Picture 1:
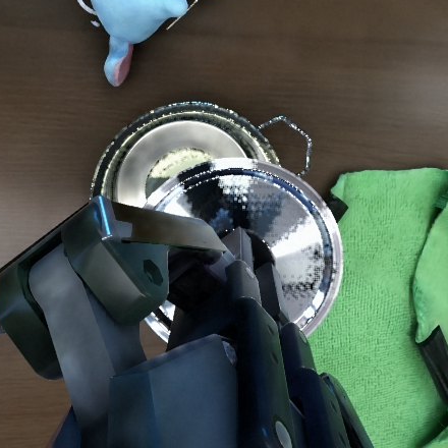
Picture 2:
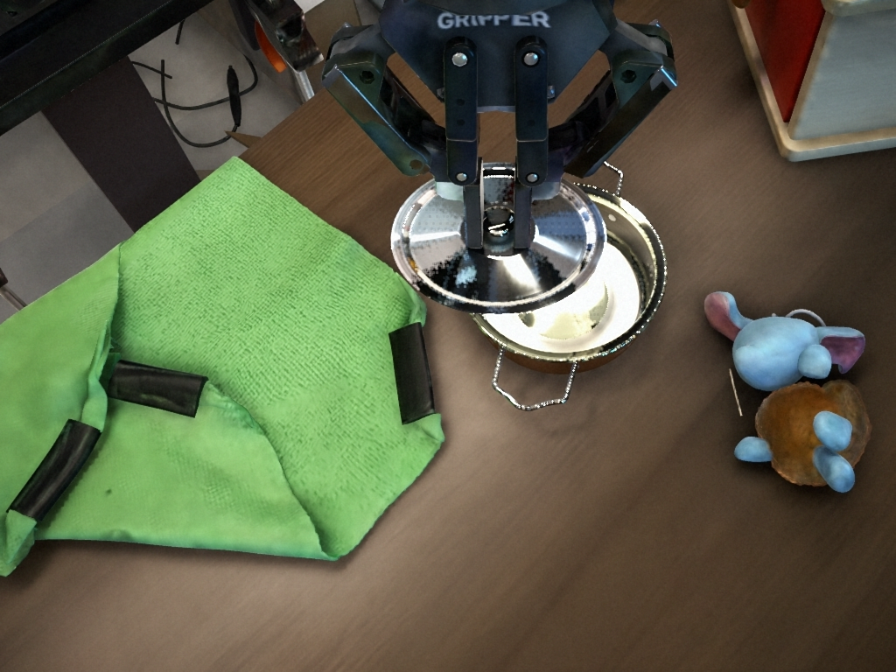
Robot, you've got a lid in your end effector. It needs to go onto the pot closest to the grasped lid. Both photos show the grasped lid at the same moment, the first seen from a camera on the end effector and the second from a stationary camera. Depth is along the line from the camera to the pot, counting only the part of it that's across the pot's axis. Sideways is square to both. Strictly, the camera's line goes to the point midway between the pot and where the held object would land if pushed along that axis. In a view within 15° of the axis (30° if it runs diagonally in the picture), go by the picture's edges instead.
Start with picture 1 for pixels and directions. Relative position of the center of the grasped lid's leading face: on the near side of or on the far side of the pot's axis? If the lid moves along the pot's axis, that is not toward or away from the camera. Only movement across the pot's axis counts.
far side
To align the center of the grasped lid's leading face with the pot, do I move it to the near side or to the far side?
near side
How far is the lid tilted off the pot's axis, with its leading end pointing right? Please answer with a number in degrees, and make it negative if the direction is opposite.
+13
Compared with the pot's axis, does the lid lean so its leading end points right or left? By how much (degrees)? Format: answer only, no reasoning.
right, 13°
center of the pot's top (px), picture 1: (192, 199)
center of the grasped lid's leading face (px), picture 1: (235, 262)
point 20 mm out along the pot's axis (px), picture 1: (197, 208)
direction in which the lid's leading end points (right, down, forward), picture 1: [-0.02, -0.12, 0.99]
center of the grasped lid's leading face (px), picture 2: (497, 236)
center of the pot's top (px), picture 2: (561, 267)
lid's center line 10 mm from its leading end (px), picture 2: (497, 220)
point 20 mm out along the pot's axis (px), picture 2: (561, 245)
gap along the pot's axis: 25.0 mm
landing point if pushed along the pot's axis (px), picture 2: (500, 264)
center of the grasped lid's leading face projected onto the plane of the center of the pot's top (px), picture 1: (224, 244)
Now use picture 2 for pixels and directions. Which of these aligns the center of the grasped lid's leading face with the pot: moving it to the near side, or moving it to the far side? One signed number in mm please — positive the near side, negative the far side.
+3.2
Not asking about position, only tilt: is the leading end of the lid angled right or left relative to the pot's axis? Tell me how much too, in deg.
left, 3°
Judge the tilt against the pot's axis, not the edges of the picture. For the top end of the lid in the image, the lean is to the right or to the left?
right
